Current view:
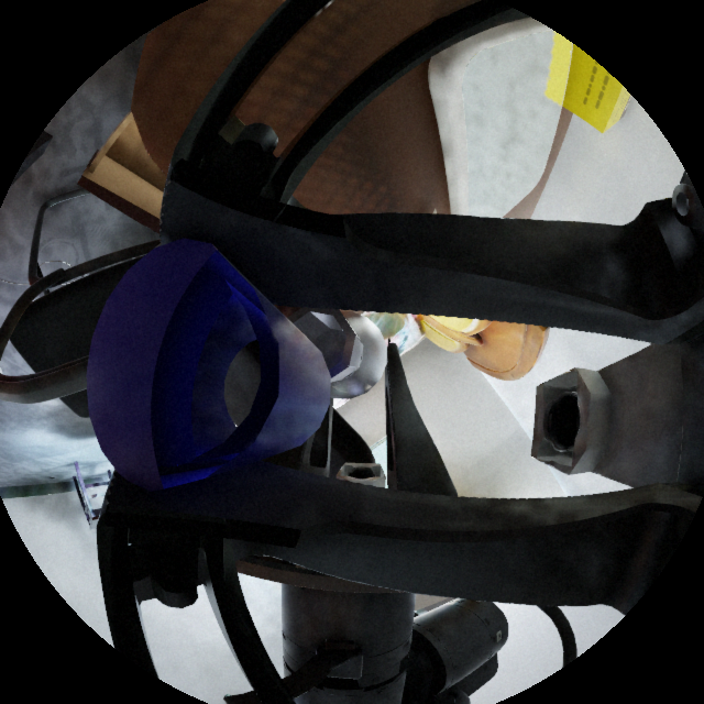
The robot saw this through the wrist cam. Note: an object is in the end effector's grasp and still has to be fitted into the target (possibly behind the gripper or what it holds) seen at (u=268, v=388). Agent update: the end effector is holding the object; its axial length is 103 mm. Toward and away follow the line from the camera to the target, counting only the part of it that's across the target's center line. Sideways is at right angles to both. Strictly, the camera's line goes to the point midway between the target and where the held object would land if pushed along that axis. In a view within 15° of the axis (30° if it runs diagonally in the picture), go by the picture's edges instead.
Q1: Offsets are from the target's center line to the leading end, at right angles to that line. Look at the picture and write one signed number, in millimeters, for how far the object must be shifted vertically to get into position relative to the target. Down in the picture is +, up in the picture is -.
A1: +9.4 mm
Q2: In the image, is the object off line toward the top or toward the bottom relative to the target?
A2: Toward the top
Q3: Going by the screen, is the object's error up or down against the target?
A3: The error is up on the screen.
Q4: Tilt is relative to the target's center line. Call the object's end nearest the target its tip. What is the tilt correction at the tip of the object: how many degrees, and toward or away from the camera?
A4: 4° away from the camera
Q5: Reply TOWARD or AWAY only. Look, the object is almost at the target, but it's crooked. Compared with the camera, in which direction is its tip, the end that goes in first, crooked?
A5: TOWARD
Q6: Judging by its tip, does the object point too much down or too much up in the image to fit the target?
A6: down
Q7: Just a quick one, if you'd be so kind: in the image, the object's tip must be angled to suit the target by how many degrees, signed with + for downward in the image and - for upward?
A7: -8°
